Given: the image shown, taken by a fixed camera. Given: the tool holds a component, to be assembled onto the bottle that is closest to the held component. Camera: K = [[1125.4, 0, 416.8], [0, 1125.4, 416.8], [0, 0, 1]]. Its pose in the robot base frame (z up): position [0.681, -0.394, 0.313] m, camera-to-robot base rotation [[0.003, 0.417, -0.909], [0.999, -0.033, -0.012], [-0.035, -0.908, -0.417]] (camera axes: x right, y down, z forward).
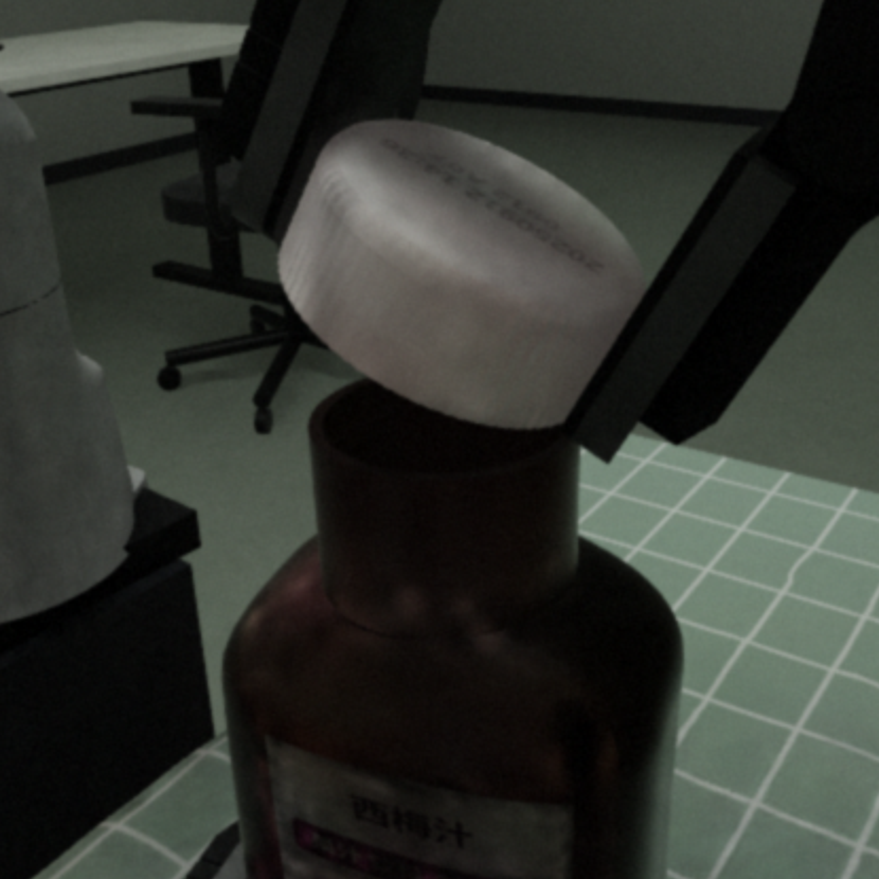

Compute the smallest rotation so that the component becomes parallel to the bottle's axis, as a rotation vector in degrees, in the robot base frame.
[25, -10, 0]
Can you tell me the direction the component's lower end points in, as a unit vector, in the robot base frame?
[-0.17, -0.42, -0.89]
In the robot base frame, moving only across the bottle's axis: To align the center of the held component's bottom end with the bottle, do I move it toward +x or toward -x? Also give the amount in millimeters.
0.2 mm -x
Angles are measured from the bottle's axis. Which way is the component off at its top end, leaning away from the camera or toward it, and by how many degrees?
Toward the camera, 10°
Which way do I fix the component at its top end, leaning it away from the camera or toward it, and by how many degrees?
Away from the camera, 10°
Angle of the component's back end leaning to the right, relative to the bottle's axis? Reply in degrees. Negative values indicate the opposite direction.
+25
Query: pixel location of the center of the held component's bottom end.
(439, 317)
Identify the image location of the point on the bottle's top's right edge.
(581, 412)
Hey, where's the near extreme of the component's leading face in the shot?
(427, 410)
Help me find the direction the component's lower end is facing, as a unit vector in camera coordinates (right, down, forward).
[-0.39, 0.75, 0.53]
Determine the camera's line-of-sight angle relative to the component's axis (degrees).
63
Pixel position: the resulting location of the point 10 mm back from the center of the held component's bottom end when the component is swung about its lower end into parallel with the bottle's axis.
(436, 237)
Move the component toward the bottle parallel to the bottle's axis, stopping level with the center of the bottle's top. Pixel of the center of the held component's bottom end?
(442, 417)
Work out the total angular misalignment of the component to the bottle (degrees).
27
